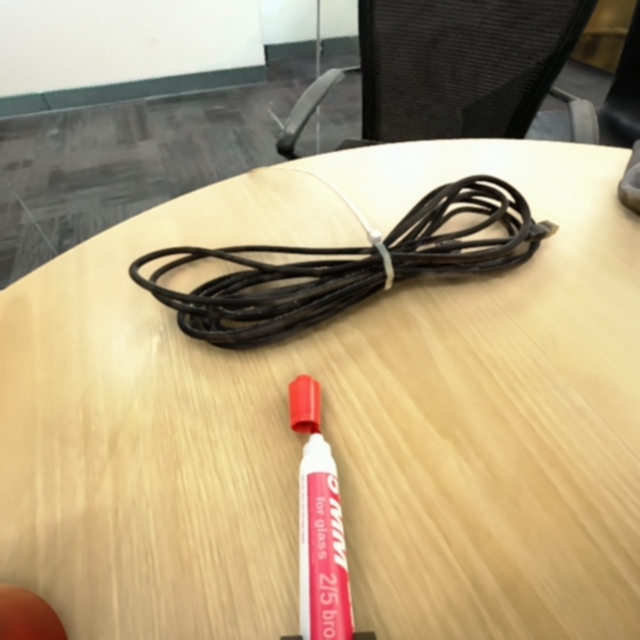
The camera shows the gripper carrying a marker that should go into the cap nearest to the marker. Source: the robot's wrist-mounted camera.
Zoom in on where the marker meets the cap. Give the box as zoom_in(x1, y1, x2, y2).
zoom_in(250, 400, 360, 510)
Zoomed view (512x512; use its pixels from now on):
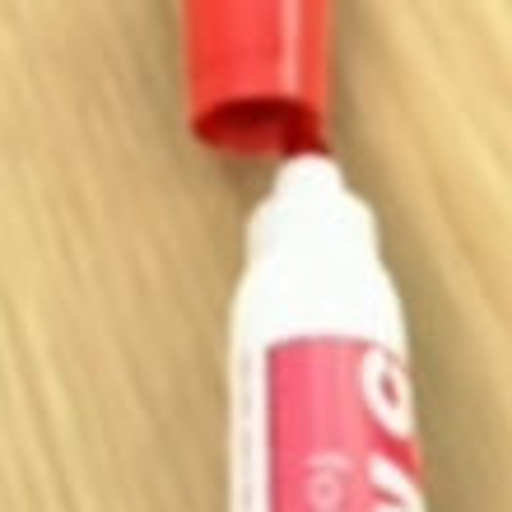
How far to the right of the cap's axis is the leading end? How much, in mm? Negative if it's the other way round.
5
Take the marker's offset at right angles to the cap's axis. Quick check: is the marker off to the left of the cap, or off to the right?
It's off to the right.
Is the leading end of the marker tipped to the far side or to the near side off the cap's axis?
Far side
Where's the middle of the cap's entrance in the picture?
[255, 125]
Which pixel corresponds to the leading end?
[299, 126]
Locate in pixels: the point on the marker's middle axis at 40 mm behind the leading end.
[317, 479]
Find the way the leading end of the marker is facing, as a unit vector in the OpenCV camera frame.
[-0.05, -0.54, 0.84]
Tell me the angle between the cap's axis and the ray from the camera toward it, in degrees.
64 degrees
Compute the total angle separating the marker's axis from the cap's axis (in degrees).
16 degrees
